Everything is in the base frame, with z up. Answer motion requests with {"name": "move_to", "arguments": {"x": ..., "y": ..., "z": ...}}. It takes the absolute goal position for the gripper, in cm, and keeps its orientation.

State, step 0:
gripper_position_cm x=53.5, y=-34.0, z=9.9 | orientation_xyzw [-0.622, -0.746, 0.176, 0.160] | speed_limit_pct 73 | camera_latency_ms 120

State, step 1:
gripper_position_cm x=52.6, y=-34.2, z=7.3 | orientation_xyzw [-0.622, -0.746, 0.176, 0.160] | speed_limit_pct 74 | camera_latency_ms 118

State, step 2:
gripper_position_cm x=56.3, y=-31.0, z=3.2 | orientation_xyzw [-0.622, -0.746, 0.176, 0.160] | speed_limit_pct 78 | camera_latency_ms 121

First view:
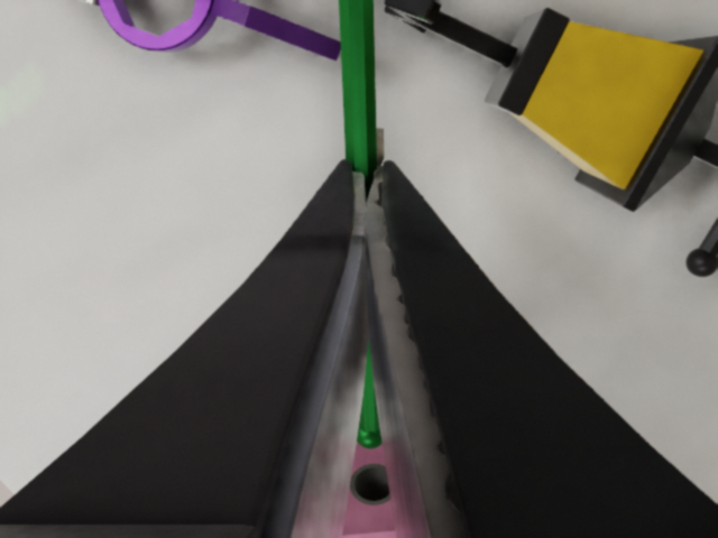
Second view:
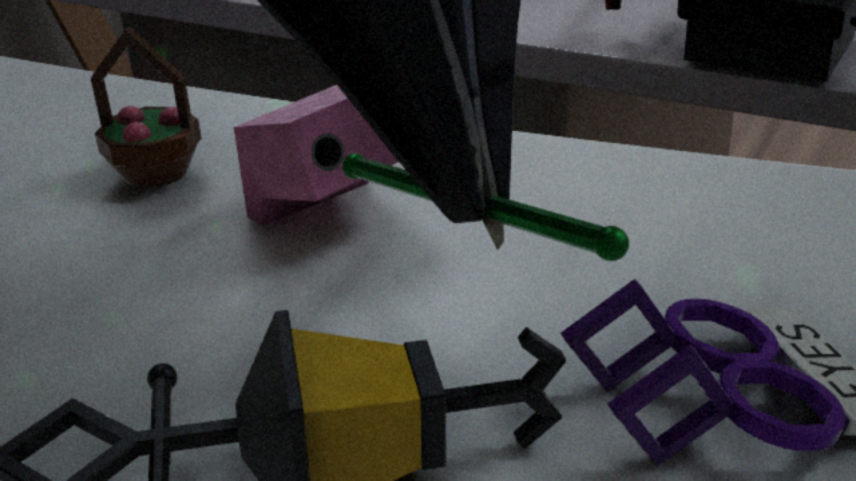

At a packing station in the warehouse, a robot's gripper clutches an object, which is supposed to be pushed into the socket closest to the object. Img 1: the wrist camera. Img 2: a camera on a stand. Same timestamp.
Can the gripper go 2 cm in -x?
{"name": "move_to", "arguments": {"x": 54.3, "y": -31.0, "z": 3.2}}
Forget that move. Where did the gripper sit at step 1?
x=52.6, y=-34.2, z=7.3
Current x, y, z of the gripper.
x=56.3, y=-31.0, z=3.2
